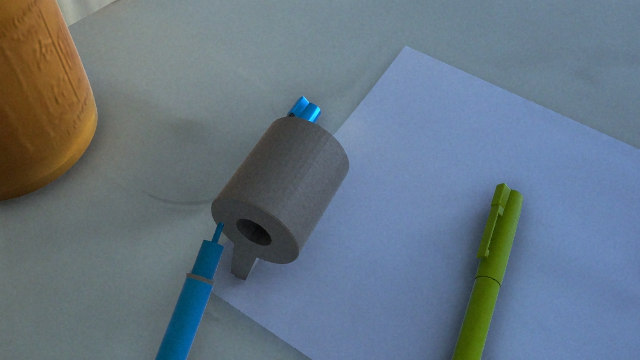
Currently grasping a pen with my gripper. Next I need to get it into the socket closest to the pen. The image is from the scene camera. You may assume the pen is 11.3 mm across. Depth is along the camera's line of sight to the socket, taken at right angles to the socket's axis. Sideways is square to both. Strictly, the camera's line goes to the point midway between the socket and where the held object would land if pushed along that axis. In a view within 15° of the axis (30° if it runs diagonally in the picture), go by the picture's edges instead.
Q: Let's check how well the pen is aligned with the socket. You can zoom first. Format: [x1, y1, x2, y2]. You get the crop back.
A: [120, 150, 300, 330]
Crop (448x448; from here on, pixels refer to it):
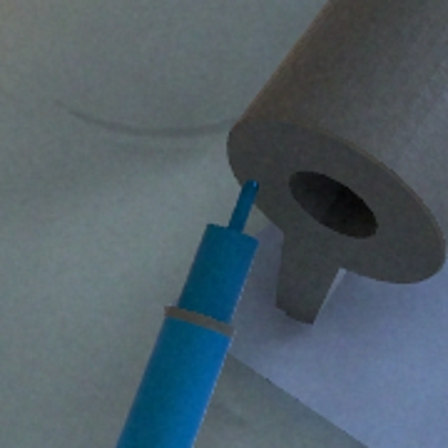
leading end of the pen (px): (253, 179)
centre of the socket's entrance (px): (332, 205)
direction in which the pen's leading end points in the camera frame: [0.30, -0.91, 0.30]
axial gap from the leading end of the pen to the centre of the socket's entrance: 2.9 mm
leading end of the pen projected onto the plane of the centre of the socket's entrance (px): (263, 166)
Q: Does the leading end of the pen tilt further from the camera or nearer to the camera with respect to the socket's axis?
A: nearer
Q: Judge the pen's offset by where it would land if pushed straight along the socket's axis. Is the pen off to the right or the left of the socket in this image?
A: The left
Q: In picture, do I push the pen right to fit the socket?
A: Yes
